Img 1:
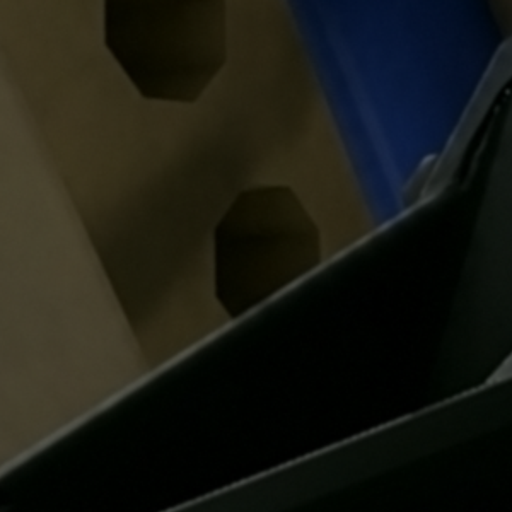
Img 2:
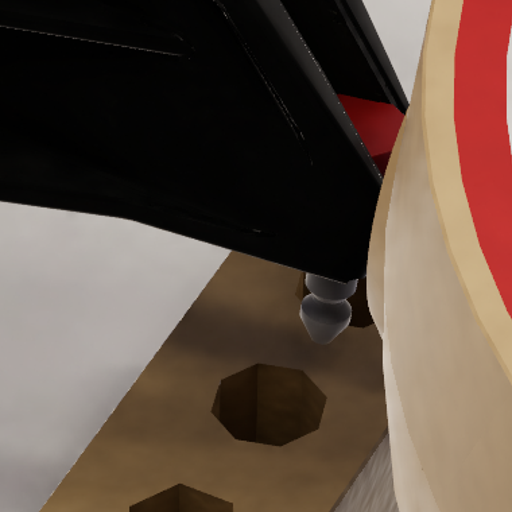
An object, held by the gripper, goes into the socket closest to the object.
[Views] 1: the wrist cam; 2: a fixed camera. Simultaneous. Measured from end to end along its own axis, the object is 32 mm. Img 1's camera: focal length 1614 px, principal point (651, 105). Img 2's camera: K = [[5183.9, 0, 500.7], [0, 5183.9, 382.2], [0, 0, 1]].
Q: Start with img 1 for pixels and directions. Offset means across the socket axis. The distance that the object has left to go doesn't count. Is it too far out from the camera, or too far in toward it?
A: Too far out from the camera, 4.1 mm.

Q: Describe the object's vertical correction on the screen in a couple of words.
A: Move it down

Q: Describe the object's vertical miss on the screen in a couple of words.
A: Too far up

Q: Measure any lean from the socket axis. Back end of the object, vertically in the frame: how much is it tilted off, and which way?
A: 10°, up

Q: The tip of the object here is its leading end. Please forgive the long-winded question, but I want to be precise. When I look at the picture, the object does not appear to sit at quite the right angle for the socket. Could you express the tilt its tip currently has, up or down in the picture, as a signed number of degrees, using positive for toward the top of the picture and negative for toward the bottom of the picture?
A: -10°
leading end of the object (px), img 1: (408, 200)
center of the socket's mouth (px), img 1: (269, 262)
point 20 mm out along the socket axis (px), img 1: (464, 249)
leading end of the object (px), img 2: (320, 339)
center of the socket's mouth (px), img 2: (269, 404)
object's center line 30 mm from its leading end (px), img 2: (357, 133)
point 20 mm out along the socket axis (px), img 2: (272, 285)
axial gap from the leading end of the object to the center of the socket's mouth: 11.9 mm
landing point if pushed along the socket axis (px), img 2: (318, 409)
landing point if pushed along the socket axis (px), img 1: (298, 210)

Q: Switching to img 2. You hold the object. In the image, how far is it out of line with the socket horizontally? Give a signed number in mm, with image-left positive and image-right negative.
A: -5.9 mm

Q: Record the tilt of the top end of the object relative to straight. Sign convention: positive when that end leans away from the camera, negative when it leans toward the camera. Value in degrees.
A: 8°

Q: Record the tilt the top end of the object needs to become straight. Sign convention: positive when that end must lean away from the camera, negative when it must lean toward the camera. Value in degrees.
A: -8°
